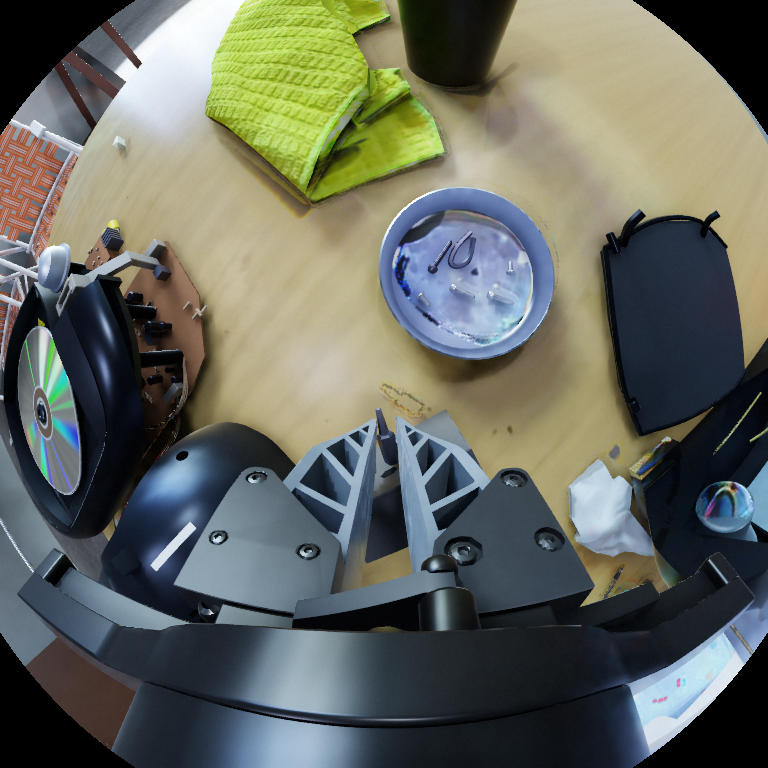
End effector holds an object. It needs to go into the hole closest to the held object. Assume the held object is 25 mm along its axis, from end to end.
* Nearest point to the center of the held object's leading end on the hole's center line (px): [386, 467]

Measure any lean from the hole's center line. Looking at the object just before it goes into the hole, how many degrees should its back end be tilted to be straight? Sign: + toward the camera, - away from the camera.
-16°

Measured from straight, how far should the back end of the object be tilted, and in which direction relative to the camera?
16°, away from the camera
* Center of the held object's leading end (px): [393, 461]
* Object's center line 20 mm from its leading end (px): [379, 419]
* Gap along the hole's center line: 2.4 mm
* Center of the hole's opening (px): [389, 472]
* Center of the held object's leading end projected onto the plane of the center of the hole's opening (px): [396, 466]

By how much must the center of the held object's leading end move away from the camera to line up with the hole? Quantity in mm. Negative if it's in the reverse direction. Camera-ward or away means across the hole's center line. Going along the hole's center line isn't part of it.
-1.4
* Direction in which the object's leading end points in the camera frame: [0.28, 0.91, 0.31]

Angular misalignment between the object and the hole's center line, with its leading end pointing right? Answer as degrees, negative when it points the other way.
-11
